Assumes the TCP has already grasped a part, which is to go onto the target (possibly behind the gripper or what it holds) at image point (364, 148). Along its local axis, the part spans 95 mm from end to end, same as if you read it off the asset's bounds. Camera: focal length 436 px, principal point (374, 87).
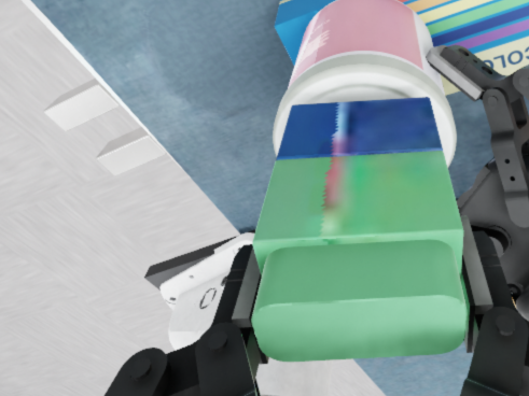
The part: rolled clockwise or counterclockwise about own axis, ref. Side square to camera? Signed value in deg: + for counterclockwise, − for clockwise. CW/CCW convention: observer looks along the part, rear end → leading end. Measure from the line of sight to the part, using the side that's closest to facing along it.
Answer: 4
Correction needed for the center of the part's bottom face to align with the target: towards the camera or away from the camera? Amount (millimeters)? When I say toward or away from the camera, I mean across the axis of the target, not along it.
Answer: away, 9.1 mm
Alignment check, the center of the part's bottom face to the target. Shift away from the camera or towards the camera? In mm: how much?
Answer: away, 9.1 mm
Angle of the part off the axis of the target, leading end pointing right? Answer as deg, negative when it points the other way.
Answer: -1
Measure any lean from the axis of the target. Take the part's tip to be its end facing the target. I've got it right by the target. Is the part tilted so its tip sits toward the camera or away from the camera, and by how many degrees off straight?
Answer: Tip away from the camera, 3°
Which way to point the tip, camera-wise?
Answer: Toward the camera.
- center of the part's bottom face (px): (365, 155)
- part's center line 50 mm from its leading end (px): (364, 239)
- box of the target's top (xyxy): [274, 70, 455, 210]
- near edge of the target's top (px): (367, 69)
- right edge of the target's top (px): (456, 151)
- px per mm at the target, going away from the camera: 1.5
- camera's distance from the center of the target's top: 22.6 cm
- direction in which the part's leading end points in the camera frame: [-0.02, -0.49, 0.87]
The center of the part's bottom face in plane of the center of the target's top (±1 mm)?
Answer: no
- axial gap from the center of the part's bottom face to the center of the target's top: 15.5 mm
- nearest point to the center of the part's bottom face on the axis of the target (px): (364, 169)
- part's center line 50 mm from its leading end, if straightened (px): (362, 244)
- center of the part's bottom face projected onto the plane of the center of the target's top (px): (365, 134)
